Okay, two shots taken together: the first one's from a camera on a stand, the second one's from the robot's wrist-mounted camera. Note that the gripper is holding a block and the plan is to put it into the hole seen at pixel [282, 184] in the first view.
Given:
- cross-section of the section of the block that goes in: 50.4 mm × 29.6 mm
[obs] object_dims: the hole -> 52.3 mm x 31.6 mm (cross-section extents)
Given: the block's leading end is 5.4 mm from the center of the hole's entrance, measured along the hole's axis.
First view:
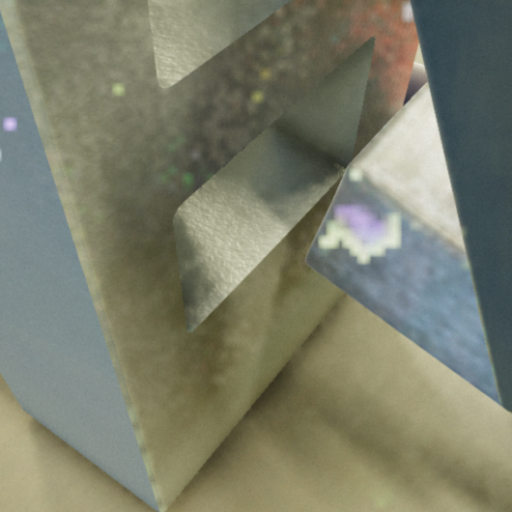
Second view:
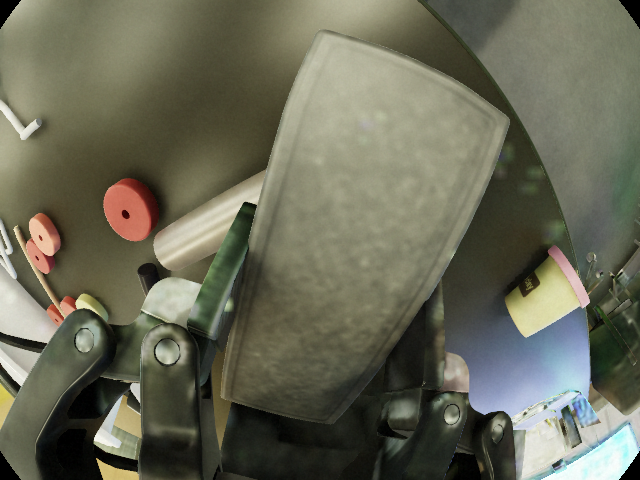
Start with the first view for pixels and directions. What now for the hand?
Tilt the block's rear end 6.2° up in the image and 6.7° closer to the camera, pivoting on its leading end. Roll it 2.3° counterclockwise, as seen from its rear end. Move the block 14.6 mm down in the image and 25.9 mm closer to the camera. Then slide it straight in.
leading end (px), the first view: (384, 147)
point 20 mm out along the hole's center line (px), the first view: (383, 242)
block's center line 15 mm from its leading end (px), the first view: (446, 190)
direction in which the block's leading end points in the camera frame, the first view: [-0.80, -0.59, 0.11]
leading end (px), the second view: (280, 389)
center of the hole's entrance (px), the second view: (334, 418)
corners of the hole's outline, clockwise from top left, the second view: (284, 381), (380, 396), (385, 450), (276, 441)
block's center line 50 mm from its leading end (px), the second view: (315, 310)
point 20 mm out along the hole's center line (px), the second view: (352, 404)
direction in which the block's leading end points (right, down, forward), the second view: [-0.33, 0.87, 0.37]
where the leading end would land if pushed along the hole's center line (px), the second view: (278, 393)
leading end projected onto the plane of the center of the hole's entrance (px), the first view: (361, 135)
